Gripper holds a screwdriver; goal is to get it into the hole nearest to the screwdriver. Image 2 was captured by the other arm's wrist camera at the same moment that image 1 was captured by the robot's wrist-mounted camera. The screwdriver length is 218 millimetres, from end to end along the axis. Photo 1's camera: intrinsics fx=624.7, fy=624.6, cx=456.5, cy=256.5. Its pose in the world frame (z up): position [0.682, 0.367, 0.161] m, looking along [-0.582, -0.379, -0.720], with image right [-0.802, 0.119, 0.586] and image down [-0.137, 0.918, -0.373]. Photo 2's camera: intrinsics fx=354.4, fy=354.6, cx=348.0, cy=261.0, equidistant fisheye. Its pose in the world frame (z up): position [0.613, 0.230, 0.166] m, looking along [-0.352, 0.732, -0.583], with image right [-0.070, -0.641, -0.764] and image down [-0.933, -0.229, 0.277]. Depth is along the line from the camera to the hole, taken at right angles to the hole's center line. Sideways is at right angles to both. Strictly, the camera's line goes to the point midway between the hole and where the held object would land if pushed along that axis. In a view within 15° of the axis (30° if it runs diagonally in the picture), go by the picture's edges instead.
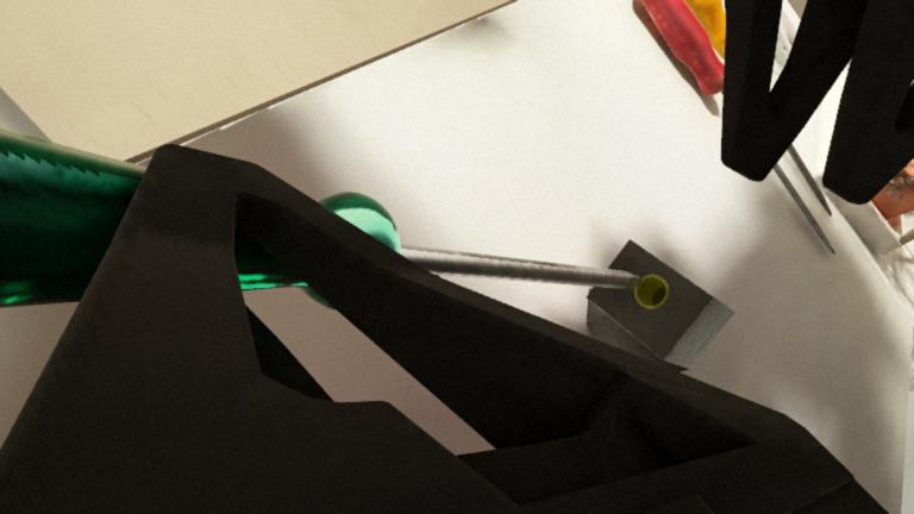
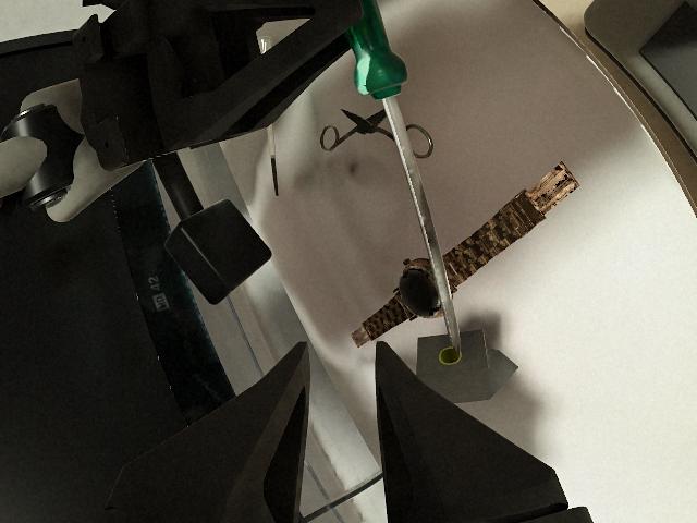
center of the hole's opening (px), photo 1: (651, 291)
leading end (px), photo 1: (642, 281)
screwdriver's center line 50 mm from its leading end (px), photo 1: (567, 274)
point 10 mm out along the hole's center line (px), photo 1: (640, 285)
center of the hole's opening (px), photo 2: (450, 355)
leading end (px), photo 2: (458, 355)
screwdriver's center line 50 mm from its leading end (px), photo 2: (437, 263)
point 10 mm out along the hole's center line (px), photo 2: (447, 342)
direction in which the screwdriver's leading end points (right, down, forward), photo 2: [0.32, 0.88, 0.35]
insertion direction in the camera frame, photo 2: [0.29, 0.81, 0.51]
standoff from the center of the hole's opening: 0.07 cm
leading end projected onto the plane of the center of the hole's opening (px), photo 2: (458, 356)
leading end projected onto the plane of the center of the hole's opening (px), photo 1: (643, 282)
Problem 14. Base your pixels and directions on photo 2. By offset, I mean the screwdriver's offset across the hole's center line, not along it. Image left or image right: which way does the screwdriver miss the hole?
Image right
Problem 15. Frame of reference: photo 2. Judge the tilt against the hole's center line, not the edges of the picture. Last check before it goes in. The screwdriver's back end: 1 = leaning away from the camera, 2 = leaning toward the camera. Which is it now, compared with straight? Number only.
1
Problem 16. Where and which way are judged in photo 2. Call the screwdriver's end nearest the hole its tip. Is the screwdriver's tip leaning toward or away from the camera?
It's leaning toward the camera.
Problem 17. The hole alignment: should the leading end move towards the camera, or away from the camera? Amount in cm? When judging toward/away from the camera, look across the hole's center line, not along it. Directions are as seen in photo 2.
away, 0.13 cm
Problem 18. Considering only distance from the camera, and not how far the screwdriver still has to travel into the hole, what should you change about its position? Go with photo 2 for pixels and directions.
Move it farther from the camera
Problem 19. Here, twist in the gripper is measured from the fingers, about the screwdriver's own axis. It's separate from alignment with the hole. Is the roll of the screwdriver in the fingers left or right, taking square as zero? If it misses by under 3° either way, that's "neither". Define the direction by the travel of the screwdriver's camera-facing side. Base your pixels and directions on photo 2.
right
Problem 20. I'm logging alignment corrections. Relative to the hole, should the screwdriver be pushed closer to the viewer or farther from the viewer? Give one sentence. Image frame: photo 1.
It should be pushed closer to the viewer.
